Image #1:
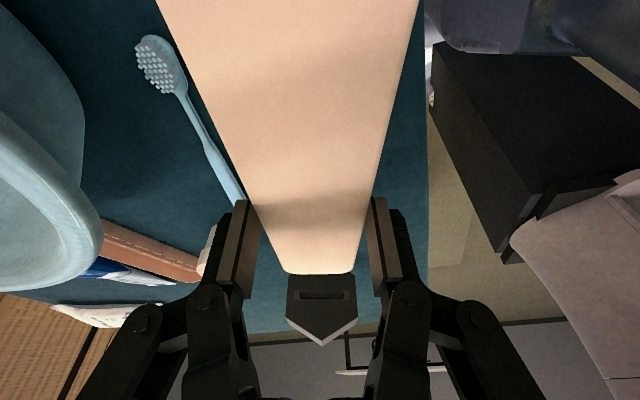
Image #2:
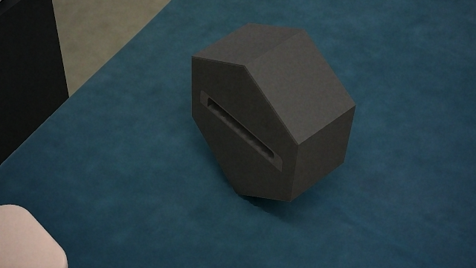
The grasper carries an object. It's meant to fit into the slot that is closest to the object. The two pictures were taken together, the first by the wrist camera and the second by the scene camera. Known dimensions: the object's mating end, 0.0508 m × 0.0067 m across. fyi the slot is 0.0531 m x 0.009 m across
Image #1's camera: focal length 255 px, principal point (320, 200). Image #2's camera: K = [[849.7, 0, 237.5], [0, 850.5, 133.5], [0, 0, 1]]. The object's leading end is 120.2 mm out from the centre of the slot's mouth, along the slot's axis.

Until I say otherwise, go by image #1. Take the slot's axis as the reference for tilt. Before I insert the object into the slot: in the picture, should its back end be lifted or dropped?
Lifted
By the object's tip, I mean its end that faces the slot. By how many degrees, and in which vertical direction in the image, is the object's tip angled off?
4° up
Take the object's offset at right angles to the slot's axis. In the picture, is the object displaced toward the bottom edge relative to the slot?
Yes
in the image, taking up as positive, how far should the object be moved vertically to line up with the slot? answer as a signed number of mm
+16.7 mm
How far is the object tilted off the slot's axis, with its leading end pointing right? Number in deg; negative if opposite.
0
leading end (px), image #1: (318, 270)
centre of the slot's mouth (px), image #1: (321, 295)
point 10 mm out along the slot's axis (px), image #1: (321, 292)
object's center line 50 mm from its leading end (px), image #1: (315, 244)
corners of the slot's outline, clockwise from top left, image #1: (299, 291), (343, 291), (344, 299), (298, 299)
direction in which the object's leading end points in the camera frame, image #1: [0.03, 0.54, 0.84]
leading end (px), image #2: (46, 232)
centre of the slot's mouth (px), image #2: (239, 129)
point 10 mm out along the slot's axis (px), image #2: (225, 138)
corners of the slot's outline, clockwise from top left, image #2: (207, 95), (274, 152), (273, 163), (207, 107)
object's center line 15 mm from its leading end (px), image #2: (17, 249)
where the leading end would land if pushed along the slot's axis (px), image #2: (240, 107)
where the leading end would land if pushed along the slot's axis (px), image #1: (321, 310)
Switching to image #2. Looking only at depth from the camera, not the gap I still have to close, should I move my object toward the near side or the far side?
Toward the far side.
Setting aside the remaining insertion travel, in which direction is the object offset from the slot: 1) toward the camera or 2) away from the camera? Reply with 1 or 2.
1
